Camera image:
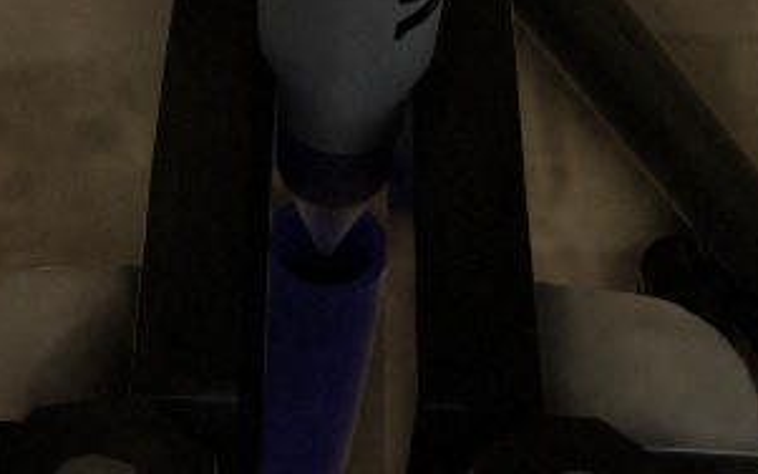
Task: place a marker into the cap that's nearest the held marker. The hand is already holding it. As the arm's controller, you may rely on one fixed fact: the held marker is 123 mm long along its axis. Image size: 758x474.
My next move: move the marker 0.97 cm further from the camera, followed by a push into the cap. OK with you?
No. Tilt the marker's rear end 17° further from the camera, pivoting on its leading end. Then make that move, and guide it straight in.
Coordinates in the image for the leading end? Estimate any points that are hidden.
(325, 250)
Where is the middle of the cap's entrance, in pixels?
(325, 244)
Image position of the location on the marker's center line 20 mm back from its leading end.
(335, 152)
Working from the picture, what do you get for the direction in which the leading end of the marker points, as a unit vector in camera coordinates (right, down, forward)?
[-0.07, 0.50, 0.86]
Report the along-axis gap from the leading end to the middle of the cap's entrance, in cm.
1.16
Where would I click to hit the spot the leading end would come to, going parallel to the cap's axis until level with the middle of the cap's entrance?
(314, 332)
